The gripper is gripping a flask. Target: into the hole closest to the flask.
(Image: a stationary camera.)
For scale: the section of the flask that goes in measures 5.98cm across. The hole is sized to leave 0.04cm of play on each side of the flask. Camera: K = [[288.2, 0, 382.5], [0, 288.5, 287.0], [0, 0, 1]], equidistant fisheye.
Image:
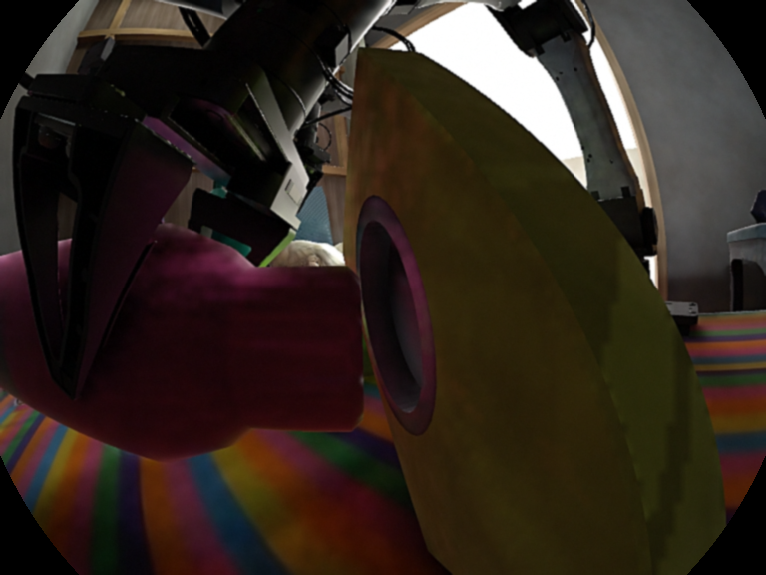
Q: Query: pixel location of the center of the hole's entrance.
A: (382, 317)
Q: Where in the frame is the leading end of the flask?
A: (359, 348)
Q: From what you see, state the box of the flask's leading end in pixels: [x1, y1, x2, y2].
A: [357, 272, 363, 424]
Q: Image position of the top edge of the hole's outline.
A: (364, 227)
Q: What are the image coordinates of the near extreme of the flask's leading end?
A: (362, 349)
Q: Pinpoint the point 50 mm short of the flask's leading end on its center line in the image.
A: (230, 346)
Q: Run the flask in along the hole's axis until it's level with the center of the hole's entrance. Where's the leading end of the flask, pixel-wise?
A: (377, 344)
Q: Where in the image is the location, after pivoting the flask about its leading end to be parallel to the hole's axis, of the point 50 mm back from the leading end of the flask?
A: (226, 370)
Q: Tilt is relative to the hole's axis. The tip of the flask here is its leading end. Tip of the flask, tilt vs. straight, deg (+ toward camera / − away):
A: 7°
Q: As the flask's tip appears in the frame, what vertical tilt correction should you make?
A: Tip tilted up
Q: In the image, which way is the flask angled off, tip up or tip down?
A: Tip down
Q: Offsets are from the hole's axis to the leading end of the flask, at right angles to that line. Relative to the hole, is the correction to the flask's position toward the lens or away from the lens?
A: Toward the lens
